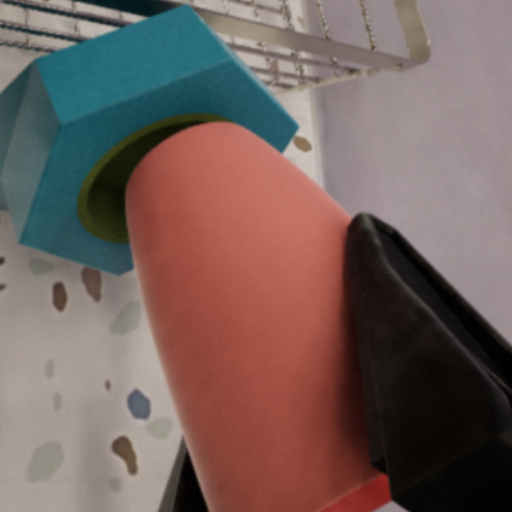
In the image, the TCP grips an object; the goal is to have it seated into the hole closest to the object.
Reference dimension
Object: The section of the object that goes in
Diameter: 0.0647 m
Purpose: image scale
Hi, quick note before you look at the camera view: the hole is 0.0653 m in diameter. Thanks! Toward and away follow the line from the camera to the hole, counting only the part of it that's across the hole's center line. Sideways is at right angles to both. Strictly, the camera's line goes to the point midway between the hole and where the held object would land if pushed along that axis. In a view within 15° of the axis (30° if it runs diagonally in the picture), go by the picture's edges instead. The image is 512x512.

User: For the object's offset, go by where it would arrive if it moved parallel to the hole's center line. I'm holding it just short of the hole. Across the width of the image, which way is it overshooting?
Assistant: To the right.
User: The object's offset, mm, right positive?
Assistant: 10 mm
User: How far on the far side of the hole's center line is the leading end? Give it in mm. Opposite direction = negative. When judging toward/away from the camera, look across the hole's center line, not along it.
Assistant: -15
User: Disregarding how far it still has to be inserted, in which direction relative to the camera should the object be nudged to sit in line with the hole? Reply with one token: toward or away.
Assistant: away
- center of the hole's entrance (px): (166, 183)
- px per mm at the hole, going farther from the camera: 1.5
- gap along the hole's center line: 12 mm
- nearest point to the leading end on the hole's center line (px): (178, 207)
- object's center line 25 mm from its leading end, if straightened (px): (223, 227)
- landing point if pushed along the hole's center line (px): (177, 150)
